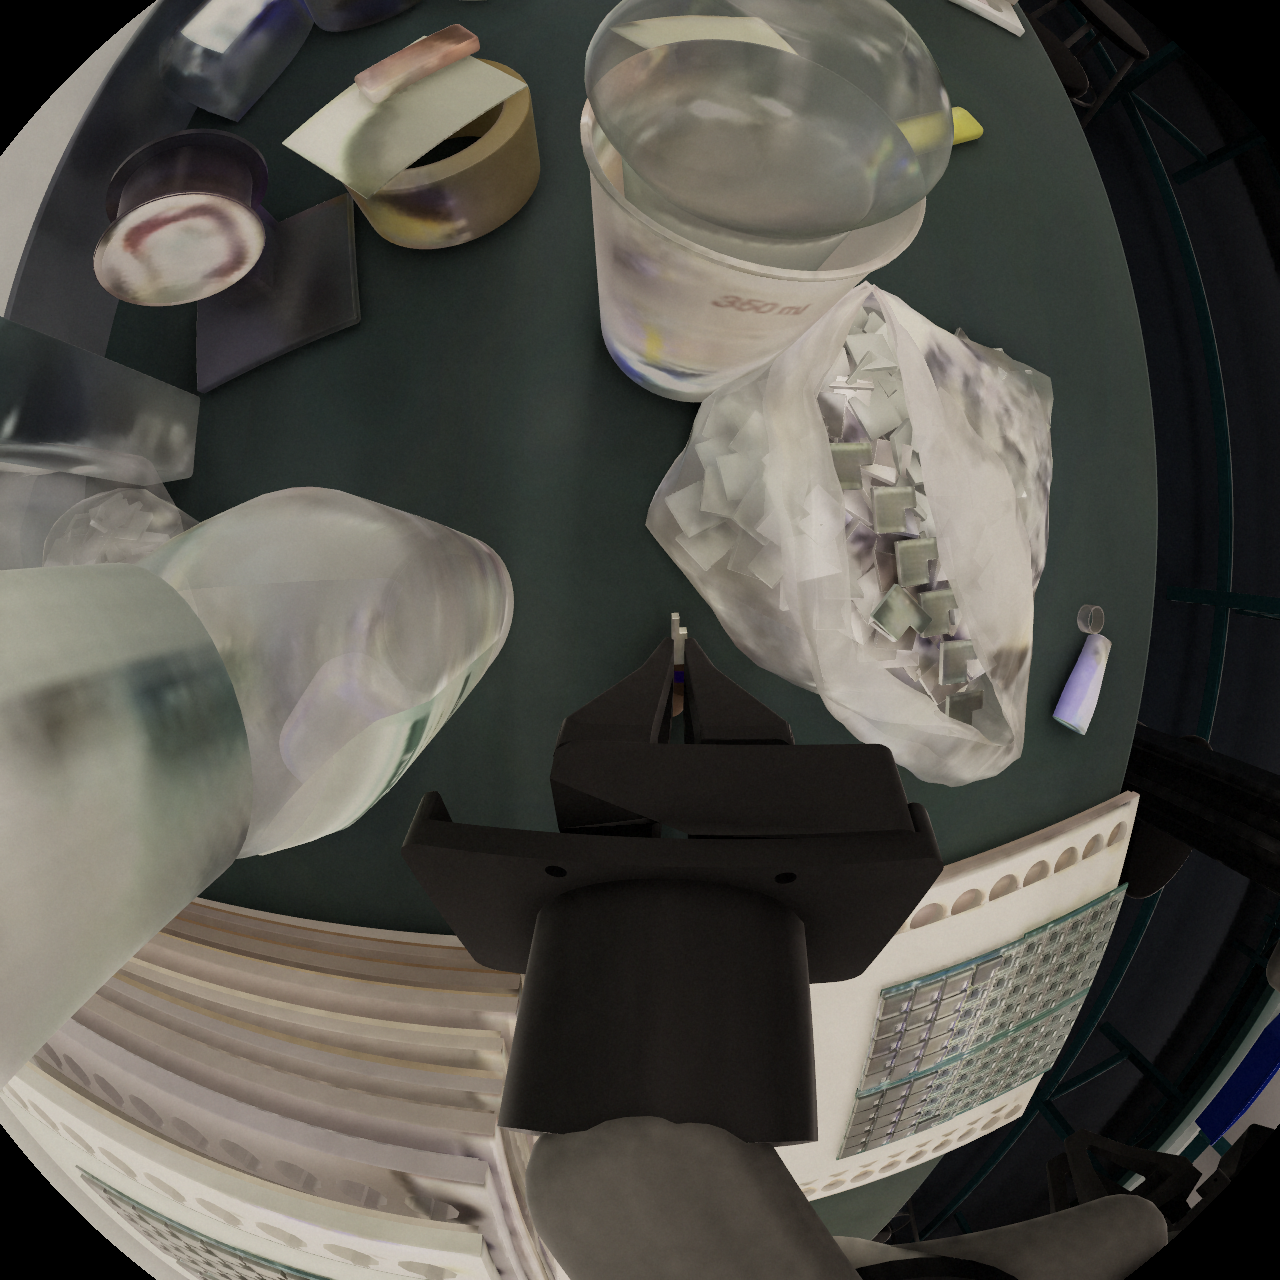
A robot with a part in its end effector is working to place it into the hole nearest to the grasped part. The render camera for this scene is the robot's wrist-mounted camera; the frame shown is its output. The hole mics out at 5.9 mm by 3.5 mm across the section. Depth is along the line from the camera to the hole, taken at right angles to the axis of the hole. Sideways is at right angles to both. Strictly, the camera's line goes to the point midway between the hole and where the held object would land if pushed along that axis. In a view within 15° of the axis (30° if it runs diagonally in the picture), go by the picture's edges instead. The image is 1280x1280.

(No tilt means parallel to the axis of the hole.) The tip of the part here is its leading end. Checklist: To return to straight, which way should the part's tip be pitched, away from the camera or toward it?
The tip should be pitched 21.5° away from the camera.

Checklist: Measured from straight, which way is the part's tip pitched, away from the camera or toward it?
The tip is pitched 21.5° toward the camera.

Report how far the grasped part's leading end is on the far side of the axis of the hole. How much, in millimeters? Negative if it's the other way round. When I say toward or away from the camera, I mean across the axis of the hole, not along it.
1

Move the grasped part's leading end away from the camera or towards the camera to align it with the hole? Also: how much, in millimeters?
towards, 1 mm

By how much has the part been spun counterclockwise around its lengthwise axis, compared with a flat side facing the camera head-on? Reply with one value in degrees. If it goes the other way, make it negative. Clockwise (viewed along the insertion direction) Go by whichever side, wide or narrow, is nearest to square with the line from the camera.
5.6

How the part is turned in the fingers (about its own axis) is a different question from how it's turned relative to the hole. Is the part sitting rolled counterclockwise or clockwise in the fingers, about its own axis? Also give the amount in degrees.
counterclockwise, 6.0 degrees

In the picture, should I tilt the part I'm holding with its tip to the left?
Yes
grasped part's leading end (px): [679, 662]
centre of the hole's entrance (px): [683, 677]
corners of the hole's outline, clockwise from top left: [675, 671], [691, 672], [691, 682], [675, 681]
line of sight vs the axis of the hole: 19.4 degrees
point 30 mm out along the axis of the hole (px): [701, 649]
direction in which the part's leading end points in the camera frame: [0.04, 0.75, 0.66]
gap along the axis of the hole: 7 mm
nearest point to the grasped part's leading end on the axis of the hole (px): [687, 671]
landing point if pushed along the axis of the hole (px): [675, 668]
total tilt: 29.5 degrees
